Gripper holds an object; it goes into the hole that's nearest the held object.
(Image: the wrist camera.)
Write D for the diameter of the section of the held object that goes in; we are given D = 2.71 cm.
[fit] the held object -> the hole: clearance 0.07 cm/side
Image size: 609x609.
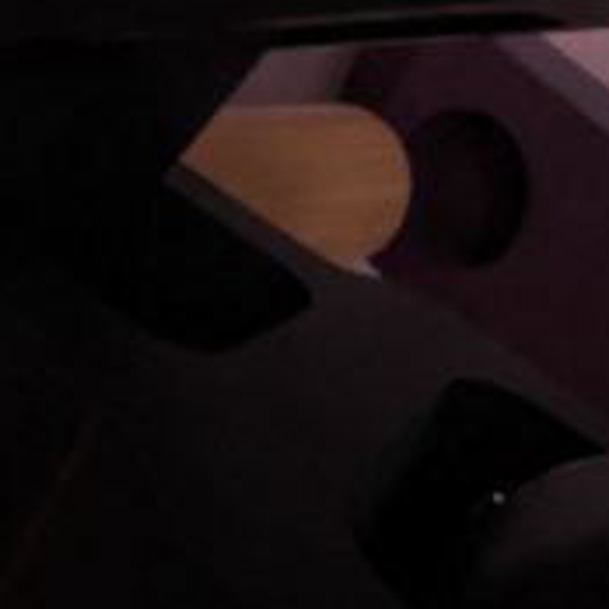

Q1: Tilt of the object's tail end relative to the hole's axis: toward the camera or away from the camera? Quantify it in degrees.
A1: toward, 12 deg

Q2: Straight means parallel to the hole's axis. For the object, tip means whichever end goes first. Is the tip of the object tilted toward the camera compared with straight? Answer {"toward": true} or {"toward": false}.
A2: {"toward": false}

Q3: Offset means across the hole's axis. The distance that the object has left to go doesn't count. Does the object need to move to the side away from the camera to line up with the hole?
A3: No

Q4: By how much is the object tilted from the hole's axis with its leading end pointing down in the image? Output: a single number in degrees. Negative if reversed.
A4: -3

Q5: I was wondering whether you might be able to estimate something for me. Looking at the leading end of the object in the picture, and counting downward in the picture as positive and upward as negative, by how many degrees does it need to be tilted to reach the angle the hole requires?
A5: +3°

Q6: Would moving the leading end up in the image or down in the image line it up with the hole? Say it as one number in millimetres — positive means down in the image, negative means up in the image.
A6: 1.0
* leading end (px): (341, 182)
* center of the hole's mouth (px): (458, 188)
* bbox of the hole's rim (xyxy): [392, 108, 528, 270]
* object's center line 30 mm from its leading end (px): (264, 194)
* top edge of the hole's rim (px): (458, 108)
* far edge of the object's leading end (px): (272, 183)
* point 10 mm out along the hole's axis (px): (430, 188)
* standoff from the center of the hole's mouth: 15.8 mm
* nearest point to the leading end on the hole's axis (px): (413, 188)
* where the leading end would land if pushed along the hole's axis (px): (389, 182)
